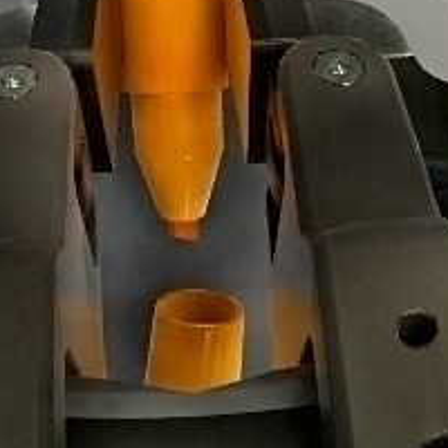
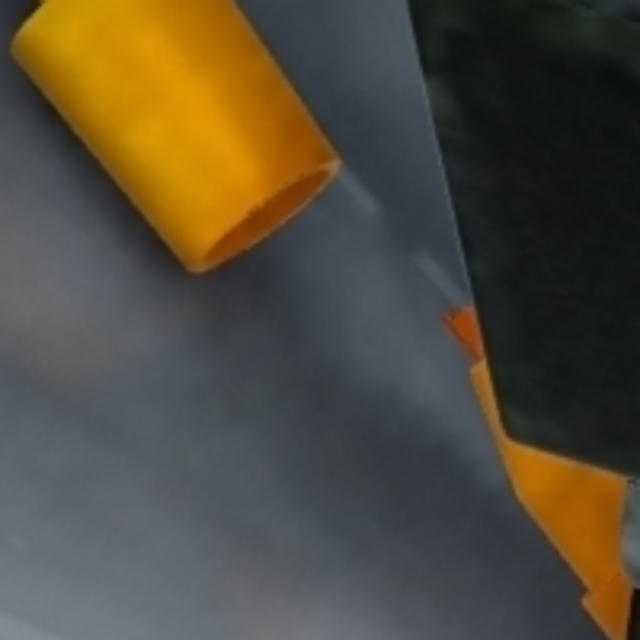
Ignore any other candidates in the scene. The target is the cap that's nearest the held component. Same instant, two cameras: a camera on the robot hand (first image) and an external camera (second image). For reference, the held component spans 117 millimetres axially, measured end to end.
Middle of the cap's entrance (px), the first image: x=200, y=307
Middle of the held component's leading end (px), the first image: x=186, y=243
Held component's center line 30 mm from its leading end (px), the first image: x=177, y=63
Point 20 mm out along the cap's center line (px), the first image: x=209, y=207
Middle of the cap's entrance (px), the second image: x=266, y=217
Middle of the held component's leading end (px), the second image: x=458, y=303
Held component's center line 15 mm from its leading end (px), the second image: x=569, y=441
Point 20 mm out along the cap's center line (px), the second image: x=405, y=404
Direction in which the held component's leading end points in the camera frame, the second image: [-0.63, -0.78, -0.04]
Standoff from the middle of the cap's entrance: 16.0 mm
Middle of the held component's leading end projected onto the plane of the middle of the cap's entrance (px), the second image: x=346, y=154
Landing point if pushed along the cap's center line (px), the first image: x=179, y=326
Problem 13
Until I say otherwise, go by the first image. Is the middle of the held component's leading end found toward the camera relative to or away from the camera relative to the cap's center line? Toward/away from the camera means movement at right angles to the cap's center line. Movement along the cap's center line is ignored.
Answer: Toward
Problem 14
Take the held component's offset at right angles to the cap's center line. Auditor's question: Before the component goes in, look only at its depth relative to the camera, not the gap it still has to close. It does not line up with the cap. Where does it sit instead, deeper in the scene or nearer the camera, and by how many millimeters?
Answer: Nearer the camera, 8.2 mm
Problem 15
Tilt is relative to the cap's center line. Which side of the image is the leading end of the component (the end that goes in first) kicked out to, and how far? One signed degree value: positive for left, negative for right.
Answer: -7°
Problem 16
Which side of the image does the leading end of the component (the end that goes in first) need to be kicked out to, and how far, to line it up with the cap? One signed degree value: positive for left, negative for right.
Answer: 7°
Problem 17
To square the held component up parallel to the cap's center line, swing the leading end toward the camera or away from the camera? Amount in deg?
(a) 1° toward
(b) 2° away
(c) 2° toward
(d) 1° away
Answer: b
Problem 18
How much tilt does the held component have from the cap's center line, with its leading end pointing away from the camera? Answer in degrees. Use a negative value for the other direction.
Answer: -2
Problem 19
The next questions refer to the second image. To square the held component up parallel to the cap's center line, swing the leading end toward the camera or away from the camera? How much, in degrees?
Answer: Away, 7°
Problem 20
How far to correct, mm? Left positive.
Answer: 8.7 mm
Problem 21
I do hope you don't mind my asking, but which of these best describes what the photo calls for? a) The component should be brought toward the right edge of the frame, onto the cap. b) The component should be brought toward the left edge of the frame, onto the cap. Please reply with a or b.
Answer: b
